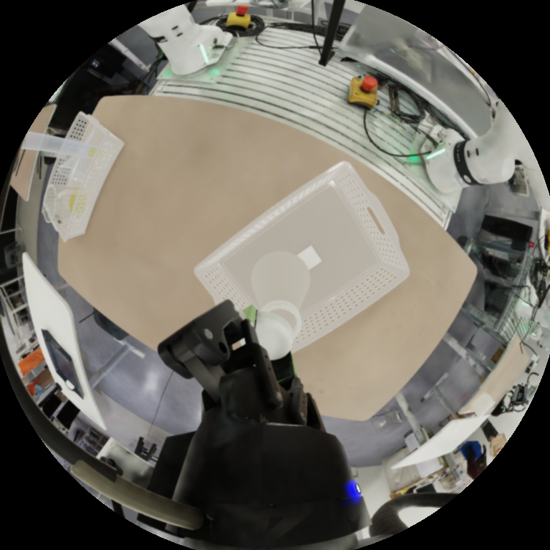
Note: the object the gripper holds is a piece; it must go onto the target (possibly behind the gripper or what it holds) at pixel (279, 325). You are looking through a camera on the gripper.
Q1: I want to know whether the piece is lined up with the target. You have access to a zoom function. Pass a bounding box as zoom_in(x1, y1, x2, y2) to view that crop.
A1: zoom_in(210, 240, 330, 360)
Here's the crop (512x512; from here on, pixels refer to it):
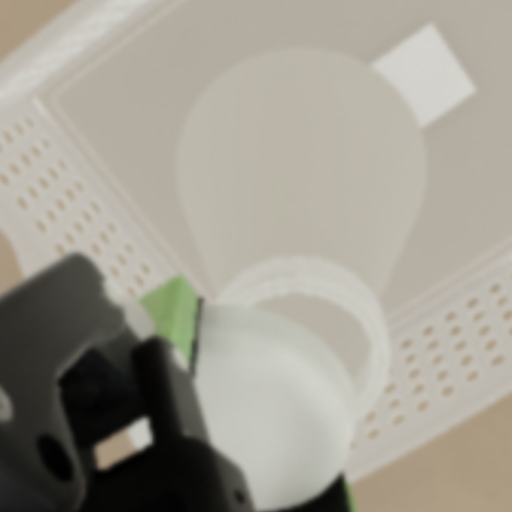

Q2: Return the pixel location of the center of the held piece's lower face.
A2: [245, 396]

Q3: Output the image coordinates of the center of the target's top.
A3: [295, 363]

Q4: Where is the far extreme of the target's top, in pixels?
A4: [288, 440]

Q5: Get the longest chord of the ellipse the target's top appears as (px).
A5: 189

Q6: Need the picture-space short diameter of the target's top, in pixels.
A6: 160

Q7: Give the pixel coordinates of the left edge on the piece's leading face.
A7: [138, 373]

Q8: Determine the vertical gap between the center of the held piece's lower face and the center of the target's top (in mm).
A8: 8.2

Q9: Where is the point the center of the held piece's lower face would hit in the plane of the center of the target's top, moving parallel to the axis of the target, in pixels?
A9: [247, 378]

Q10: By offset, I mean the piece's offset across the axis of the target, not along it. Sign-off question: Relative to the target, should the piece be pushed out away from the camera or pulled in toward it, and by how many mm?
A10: In toward the camera, 5.2 mm

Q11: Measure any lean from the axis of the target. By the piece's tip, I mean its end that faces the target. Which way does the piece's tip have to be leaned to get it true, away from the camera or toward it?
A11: Away

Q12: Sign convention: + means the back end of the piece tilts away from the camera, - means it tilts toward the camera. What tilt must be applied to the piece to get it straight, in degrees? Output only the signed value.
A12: -8

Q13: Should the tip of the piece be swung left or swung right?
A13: It should be swung left.

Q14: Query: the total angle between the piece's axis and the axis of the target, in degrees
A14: 12
